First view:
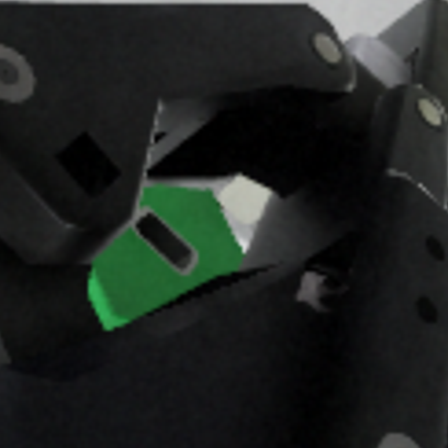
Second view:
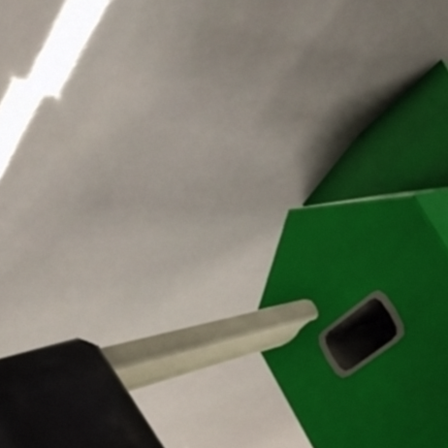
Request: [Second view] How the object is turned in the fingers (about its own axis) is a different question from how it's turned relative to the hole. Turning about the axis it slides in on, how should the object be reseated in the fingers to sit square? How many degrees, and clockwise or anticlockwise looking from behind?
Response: 5 degrees anticlockwise

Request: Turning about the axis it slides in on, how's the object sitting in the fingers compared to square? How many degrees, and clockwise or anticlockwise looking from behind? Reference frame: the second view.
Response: 5 degrees clockwise

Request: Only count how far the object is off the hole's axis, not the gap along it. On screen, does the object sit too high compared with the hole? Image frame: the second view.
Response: Yes

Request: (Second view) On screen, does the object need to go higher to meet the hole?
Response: No

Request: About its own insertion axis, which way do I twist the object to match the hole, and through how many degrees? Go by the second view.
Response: Clockwise, through 2 degrees.

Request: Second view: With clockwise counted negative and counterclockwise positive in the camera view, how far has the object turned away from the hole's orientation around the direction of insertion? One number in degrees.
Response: +2°

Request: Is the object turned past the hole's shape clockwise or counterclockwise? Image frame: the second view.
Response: counterclockwise

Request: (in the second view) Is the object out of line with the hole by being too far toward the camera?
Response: Yes

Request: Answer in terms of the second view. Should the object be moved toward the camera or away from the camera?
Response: away from the camera
